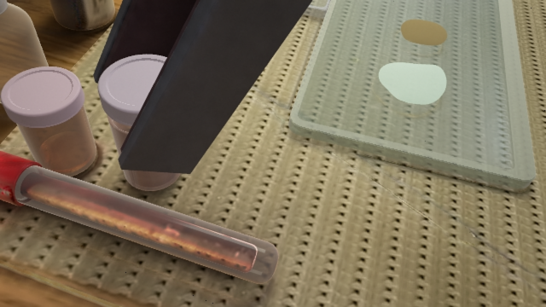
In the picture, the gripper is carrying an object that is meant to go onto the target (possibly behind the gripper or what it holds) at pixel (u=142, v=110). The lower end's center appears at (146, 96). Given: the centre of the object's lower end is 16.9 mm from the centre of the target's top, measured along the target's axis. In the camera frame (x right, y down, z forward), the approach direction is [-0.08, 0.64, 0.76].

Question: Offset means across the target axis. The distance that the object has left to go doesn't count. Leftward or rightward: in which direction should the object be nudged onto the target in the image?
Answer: Leftward
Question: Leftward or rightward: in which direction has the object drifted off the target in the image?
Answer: Rightward
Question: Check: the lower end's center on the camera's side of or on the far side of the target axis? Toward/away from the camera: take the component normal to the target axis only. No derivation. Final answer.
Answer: Camera's side
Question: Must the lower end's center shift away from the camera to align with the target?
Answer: Yes
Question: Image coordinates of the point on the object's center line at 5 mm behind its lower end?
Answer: (143, 82)
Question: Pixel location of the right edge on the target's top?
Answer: (176, 105)
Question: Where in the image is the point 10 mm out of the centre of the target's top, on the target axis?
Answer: (137, 87)
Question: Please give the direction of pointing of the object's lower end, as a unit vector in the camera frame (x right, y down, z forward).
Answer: [-0.07, 0.64, 0.76]
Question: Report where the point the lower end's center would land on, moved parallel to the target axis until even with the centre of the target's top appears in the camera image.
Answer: (153, 137)
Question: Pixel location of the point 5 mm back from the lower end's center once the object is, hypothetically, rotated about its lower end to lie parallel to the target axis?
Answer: (143, 82)
